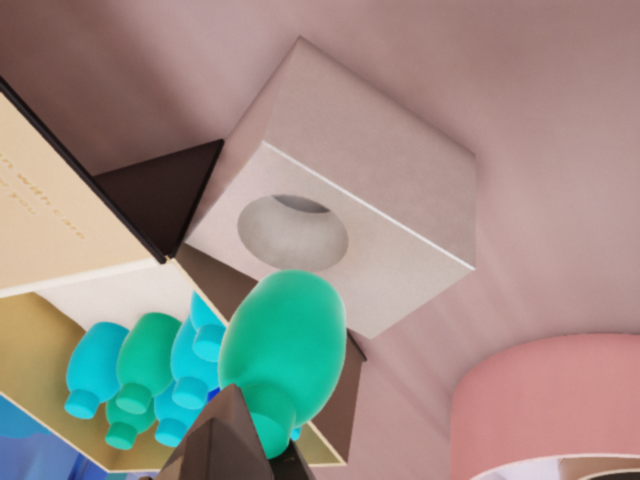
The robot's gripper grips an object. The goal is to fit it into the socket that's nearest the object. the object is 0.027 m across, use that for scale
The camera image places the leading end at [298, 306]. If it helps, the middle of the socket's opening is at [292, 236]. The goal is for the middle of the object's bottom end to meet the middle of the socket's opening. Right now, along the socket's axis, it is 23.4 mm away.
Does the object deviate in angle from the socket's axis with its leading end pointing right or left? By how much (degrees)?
4 degrees right
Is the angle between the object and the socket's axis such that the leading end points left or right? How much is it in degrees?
4 degrees right
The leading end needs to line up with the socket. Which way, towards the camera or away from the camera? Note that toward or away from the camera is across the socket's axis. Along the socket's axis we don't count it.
away
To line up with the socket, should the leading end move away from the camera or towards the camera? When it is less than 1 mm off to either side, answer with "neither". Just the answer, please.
away
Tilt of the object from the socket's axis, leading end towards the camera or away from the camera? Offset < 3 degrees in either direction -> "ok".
away
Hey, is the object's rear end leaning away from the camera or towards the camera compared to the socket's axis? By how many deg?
15 degrees towards
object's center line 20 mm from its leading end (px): [279, 362]
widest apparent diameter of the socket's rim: 113 px
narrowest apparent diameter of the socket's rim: 75 px
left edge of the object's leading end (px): [252, 292]
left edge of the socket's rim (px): [237, 222]
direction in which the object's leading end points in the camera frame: [0.18, -0.51, 0.84]
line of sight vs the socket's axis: 48 degrees
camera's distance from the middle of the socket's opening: 17.1 cm
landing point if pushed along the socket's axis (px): [315, 236]
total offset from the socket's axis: 6 mm
